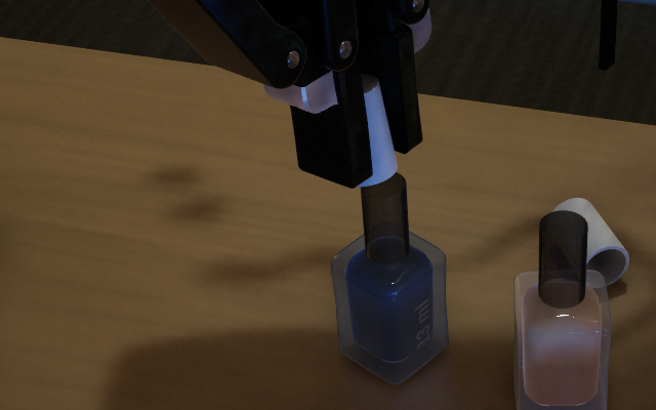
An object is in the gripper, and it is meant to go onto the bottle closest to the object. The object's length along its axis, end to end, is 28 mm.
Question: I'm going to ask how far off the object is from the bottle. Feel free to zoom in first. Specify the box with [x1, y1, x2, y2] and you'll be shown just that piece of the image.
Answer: [310, 100, 450, 240]
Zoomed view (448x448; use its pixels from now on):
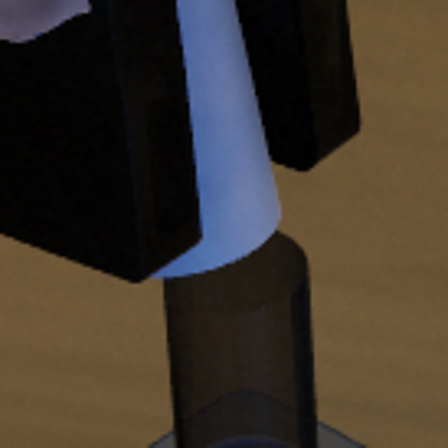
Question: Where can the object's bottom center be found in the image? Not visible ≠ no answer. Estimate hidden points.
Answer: (187, 231)
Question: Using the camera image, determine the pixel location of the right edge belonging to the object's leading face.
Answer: (281, 213)
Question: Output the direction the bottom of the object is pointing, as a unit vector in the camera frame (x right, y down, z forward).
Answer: [0.21, 0.86, 0.46]
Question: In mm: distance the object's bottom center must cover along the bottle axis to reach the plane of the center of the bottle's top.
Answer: 5 mm
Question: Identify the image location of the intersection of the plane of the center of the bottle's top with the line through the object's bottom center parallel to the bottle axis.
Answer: (190, 272)
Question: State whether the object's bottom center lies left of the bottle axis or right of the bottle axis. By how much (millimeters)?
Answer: Left, 4 mm
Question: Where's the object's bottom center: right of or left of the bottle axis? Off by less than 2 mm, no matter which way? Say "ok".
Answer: Left
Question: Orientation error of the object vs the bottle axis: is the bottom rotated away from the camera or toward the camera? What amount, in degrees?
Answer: Toward, 10°
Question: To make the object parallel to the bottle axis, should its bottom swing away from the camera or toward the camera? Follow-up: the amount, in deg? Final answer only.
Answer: Away, 10°
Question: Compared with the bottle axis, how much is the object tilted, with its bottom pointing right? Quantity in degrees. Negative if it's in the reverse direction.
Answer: 8
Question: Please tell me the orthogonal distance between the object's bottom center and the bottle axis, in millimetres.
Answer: 4 mm
